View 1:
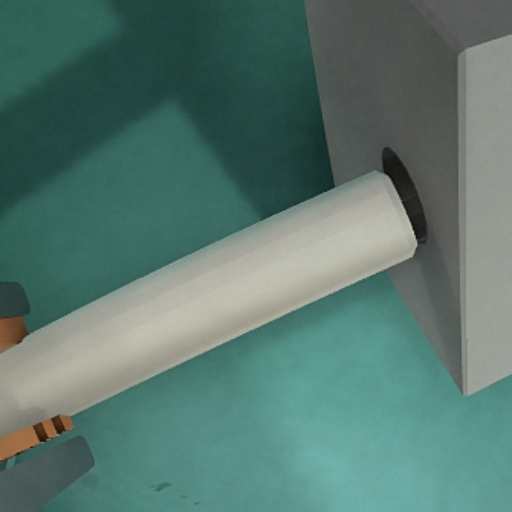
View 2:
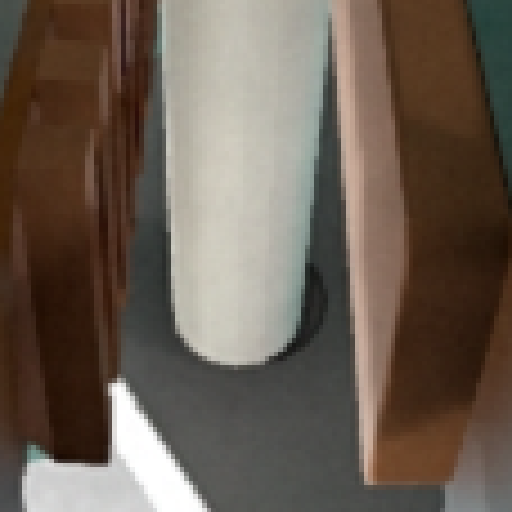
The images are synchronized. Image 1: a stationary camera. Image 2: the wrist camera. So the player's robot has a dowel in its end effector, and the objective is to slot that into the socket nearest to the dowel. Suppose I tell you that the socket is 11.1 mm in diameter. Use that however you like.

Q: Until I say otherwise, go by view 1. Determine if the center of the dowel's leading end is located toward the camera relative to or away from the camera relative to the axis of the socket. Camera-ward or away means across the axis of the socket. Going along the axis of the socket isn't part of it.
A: Toward
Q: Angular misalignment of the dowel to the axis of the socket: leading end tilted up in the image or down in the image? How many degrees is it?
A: 1 deg up
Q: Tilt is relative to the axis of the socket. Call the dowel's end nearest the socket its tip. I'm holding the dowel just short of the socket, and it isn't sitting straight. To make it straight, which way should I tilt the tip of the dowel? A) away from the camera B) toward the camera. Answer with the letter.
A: A
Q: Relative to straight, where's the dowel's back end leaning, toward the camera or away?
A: It's leaning away from the camera.
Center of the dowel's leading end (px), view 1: (401, 210)
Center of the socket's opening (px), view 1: (403, 195)
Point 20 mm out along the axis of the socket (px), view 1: (243, 263)
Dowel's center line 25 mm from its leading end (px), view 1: (200, 301)
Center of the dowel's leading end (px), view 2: (237, 318)
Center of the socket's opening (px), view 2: (256, 299)
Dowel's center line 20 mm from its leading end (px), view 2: (241, 183)
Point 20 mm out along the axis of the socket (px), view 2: (263, 201)
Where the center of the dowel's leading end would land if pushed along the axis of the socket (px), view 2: (236, 324)
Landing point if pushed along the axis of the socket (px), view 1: (413, 205)
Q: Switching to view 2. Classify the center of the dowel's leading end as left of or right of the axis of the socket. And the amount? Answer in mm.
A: 1.6 mm left
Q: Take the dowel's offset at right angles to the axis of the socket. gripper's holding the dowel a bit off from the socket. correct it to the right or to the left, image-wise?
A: to the right
